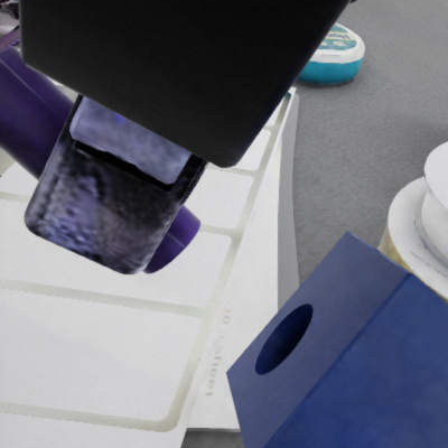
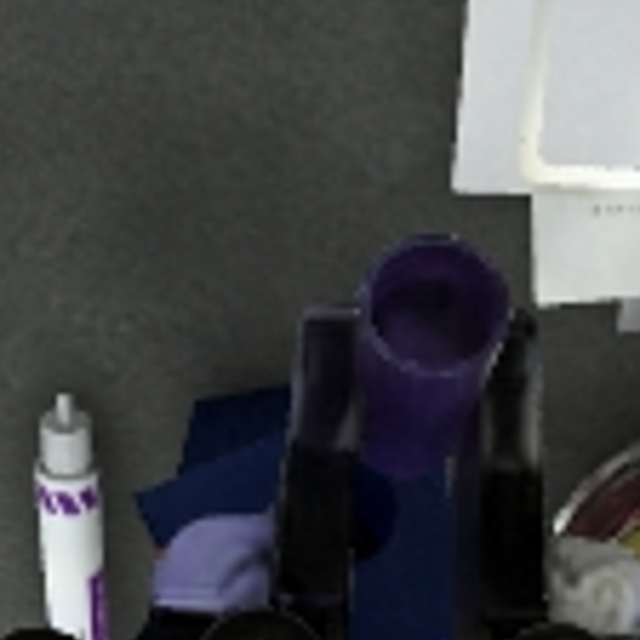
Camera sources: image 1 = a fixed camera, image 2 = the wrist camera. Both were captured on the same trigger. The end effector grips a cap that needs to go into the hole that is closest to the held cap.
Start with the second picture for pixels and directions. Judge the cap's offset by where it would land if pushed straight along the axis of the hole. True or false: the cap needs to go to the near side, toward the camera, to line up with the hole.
True
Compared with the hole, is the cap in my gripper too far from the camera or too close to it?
It's too far from the camera.
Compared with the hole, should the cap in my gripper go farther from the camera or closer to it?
It should go closer to the camera.
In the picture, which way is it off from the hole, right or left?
right
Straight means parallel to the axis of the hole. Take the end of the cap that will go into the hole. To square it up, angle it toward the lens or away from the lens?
Toward the lens
